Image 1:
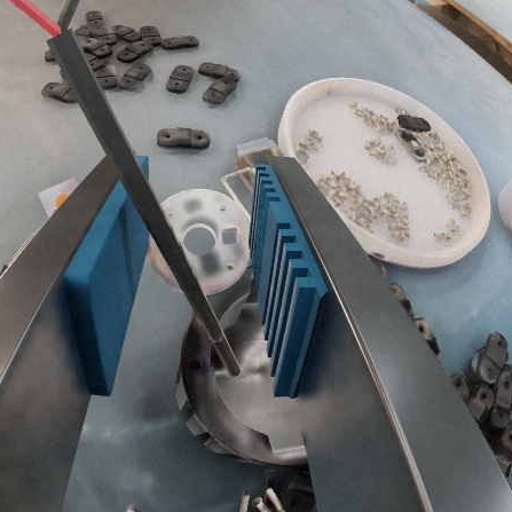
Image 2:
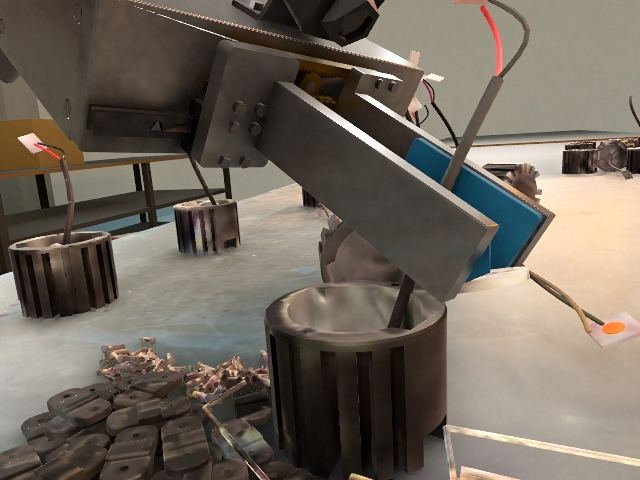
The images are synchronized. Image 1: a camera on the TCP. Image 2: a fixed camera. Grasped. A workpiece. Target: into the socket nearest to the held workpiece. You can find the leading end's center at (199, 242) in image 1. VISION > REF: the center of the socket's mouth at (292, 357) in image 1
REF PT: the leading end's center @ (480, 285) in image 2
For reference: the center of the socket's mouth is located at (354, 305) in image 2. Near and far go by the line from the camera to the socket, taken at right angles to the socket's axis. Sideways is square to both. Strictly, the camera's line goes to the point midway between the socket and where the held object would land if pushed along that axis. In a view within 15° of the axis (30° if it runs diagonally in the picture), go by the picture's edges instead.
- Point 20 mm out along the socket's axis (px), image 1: (326, 331)
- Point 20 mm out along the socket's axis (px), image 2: (350, 236)
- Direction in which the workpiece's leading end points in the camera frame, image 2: [0.19, 0.98, -0.04]
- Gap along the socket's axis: 0.46 cm
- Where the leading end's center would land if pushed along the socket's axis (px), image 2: (480, 301)
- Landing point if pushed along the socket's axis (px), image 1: (197, 251)
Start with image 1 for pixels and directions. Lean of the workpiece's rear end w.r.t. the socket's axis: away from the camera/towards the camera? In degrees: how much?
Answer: Towards, 15 deg
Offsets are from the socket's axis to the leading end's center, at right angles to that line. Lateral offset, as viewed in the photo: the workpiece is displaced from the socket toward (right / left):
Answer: Left
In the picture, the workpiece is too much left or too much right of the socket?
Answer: Too much left
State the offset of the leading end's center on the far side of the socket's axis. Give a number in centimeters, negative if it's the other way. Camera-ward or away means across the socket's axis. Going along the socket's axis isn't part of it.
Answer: 1.30
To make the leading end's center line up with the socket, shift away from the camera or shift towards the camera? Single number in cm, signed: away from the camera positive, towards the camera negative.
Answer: -1.30
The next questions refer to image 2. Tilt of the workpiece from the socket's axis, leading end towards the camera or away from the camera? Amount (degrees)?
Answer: Towards, 12 deg
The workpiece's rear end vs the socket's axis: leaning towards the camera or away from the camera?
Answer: Away
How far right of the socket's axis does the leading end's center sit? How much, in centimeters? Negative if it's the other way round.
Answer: 3.45
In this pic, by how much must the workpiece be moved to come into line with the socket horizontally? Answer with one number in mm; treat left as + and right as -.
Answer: +34.5 mm
